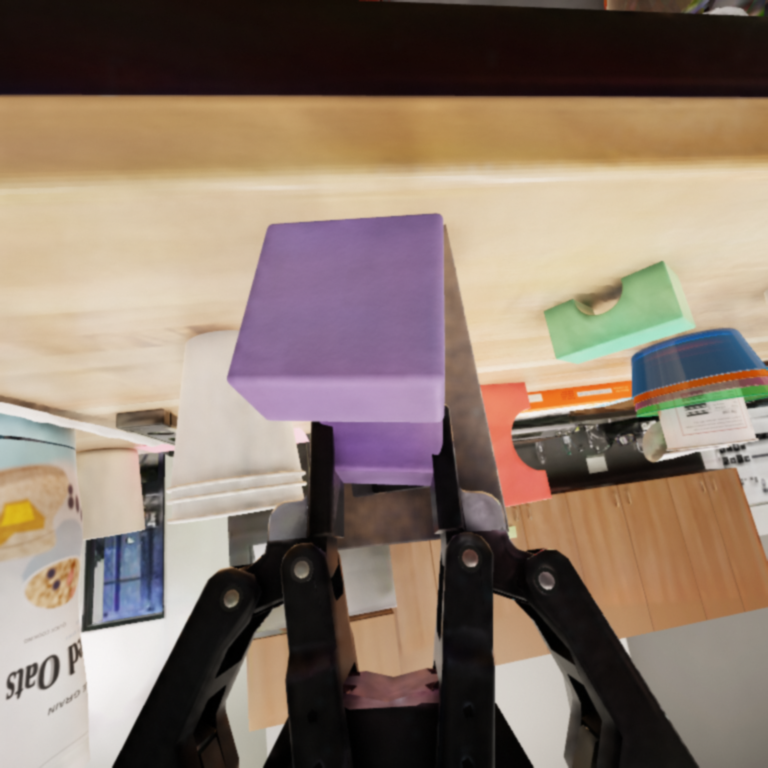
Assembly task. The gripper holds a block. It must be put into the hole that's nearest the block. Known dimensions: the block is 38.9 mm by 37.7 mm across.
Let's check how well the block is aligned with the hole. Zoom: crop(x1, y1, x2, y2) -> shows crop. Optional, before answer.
crop(200, 220, 600, 620)
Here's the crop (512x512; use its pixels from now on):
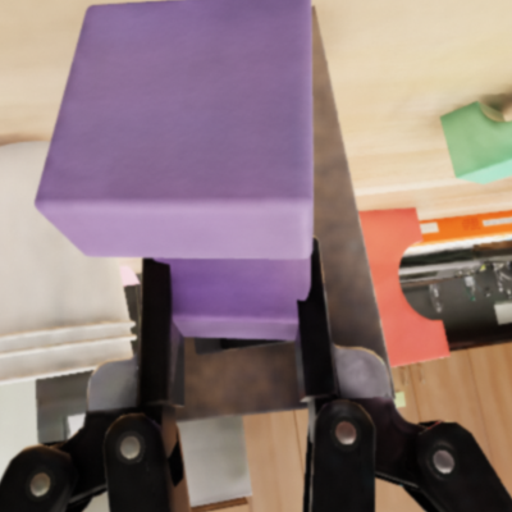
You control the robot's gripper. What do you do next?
Swing the block's tail end 8 deg left and 15 deg toward the bottom of the picture, pivoting on its leading end. Twist it 9 deg counterclockwise, as seen from its tail end. Move the block 2.6 mm left and 1.8 mm toward the bottom of the picture. Then guide it straight in.
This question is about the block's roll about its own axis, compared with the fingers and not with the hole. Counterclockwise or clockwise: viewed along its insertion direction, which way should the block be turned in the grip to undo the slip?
It should be turned counterclockwise in the grip.
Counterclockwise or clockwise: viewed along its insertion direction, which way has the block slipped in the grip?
It has slipped clockwise in the grip.
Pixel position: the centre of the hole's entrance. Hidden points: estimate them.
x=247, y=279
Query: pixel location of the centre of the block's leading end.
x=241, y=268
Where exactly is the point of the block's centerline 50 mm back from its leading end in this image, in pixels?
x=210, y=176
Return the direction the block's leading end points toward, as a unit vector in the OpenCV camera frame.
[0.13, 0.45, 0.88]
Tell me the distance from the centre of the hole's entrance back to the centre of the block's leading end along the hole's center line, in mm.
15.8 mm
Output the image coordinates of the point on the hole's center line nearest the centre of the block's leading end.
x=232, y=275
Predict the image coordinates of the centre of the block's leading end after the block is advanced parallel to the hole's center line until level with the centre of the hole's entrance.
x=255, y=273
